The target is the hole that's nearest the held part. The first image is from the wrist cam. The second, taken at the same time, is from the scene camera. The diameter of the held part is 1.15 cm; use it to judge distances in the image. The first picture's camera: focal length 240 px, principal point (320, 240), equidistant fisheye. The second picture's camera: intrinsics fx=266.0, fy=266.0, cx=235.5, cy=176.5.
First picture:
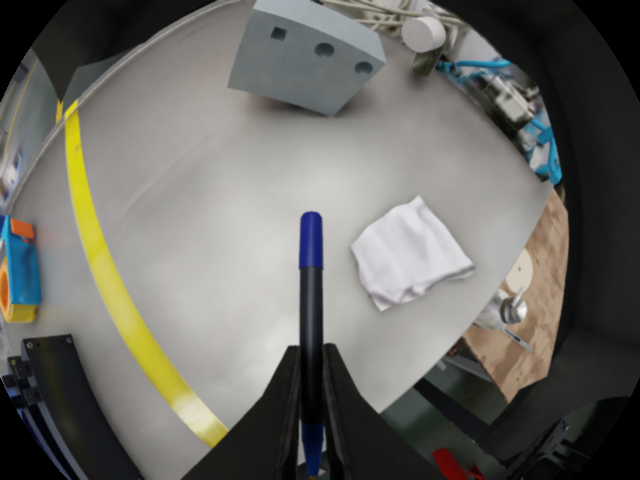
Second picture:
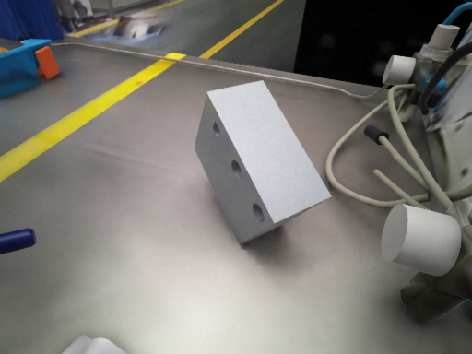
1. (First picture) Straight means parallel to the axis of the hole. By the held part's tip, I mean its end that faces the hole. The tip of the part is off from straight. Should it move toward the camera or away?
toward

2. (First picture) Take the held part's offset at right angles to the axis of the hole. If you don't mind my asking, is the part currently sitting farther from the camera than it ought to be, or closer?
farther

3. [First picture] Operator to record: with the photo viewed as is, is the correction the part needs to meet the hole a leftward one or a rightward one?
Rightward

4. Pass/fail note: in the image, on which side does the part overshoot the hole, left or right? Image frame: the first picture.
Left

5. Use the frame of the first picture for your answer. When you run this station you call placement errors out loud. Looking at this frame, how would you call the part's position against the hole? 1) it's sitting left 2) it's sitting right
1
